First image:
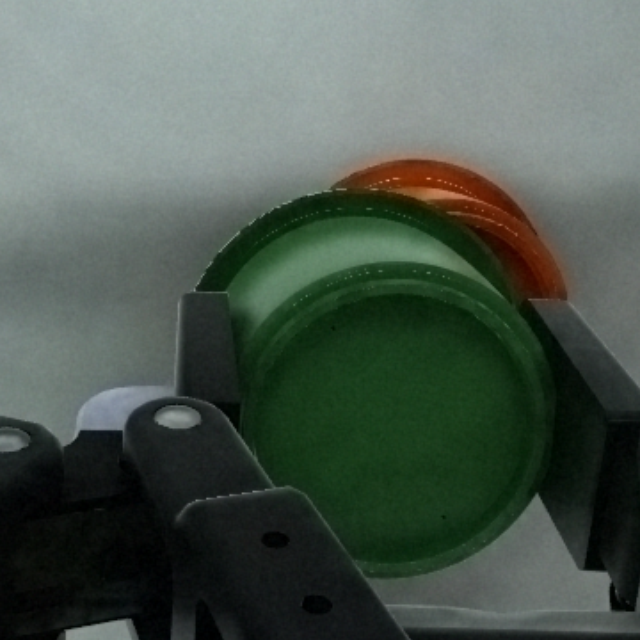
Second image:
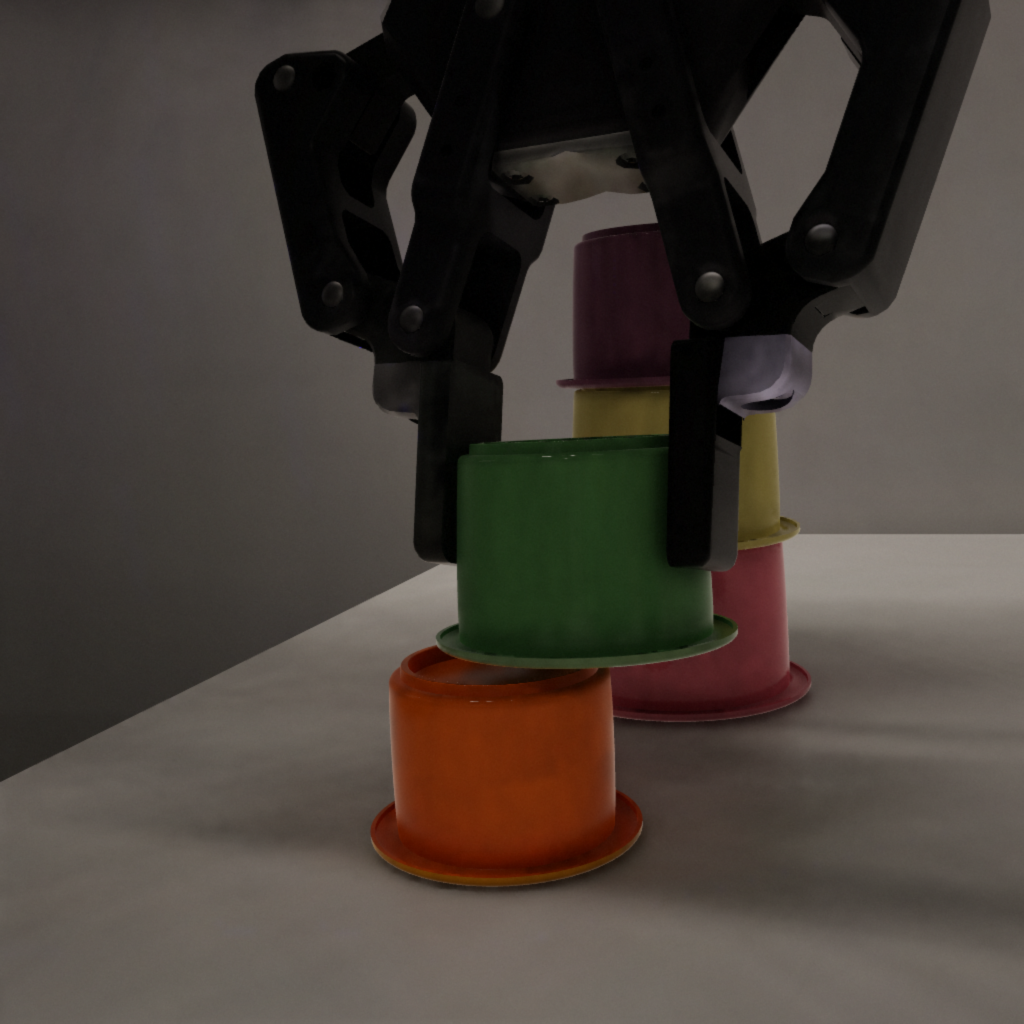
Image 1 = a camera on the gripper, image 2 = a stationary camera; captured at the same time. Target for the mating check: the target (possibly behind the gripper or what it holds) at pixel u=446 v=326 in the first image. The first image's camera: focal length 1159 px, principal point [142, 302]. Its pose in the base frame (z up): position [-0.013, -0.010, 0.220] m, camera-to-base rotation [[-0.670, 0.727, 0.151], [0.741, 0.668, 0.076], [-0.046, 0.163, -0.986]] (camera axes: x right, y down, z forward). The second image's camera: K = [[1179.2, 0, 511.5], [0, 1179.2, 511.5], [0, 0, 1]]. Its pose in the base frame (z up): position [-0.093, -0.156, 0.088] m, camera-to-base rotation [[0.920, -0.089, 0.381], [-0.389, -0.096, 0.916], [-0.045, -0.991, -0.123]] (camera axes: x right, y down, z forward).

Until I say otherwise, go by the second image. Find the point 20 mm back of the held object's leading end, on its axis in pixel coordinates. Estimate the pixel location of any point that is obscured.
[581, 531]
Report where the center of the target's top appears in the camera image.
[498, 658]
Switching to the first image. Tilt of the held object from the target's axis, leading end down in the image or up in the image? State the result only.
Up
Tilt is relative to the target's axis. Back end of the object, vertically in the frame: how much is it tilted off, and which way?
3°, down
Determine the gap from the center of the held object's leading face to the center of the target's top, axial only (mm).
3.3
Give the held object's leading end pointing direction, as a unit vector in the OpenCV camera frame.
[0.02, -0.21, 0.98]
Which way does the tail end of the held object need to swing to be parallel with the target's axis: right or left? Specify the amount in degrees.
1° left
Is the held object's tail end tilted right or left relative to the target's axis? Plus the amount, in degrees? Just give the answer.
1° right
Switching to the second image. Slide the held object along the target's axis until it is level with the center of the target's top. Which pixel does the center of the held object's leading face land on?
[586, 657]
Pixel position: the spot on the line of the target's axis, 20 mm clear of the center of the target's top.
[493, 552]
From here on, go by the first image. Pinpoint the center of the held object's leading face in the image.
[350, 358]
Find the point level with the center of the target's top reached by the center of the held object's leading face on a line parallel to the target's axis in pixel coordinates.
[347, 354]
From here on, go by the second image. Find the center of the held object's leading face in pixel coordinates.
[586, 640]
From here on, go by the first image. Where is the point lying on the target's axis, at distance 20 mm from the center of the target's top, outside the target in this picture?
[475, 352]
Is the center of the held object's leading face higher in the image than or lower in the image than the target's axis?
Lower
